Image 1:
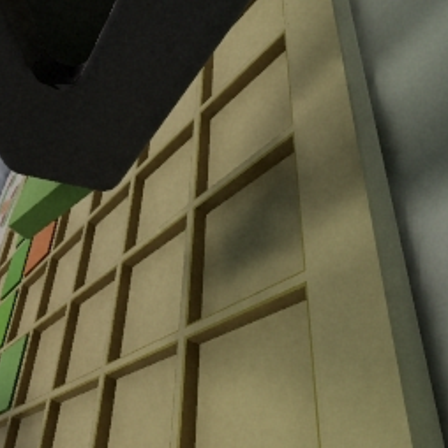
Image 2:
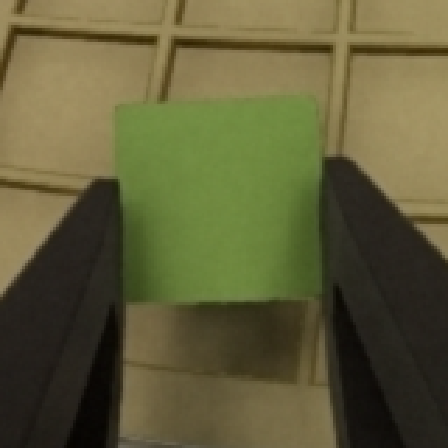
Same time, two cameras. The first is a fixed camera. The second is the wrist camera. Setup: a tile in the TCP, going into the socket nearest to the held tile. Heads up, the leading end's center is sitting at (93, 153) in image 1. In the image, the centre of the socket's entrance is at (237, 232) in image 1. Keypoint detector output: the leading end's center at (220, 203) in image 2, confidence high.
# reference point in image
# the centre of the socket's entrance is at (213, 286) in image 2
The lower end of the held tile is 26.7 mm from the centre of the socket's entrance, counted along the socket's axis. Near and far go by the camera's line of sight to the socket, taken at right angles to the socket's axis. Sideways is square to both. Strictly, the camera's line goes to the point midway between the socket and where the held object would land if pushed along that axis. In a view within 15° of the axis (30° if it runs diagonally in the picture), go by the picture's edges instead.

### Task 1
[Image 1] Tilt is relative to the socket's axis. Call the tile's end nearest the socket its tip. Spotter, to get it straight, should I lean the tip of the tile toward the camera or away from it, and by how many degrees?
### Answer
Toward the camera, 2°
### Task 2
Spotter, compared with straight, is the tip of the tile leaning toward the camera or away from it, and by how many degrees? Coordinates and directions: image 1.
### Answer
Away from the camera, 2°
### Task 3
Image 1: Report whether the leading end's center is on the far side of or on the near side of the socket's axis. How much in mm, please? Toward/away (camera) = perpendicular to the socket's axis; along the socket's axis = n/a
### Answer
far side, 6.7 mm
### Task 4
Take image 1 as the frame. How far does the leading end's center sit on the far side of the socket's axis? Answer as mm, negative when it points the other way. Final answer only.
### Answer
6.7
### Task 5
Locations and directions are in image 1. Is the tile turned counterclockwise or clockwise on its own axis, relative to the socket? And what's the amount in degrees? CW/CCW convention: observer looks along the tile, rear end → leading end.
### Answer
counterclockwise, 9 degrees
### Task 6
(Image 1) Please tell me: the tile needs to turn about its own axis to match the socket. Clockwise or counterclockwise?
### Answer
clockwise
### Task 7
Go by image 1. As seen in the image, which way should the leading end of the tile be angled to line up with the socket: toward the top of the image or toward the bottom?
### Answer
top
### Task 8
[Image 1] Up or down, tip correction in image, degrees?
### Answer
Up 13°
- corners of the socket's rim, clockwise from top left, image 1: (194, 208), (291, 134), (302, 269), (186, 324)
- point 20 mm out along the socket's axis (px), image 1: (141, 179)
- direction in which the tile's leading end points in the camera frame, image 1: [0.66, 0.53, 0.53]
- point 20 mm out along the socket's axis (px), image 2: (186, 250)
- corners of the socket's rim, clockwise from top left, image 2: (140, 197), (315, 212), (293, 381), (107, 358)
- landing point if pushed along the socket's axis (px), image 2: (250, 259)
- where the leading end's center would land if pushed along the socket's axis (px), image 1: (220, 223)
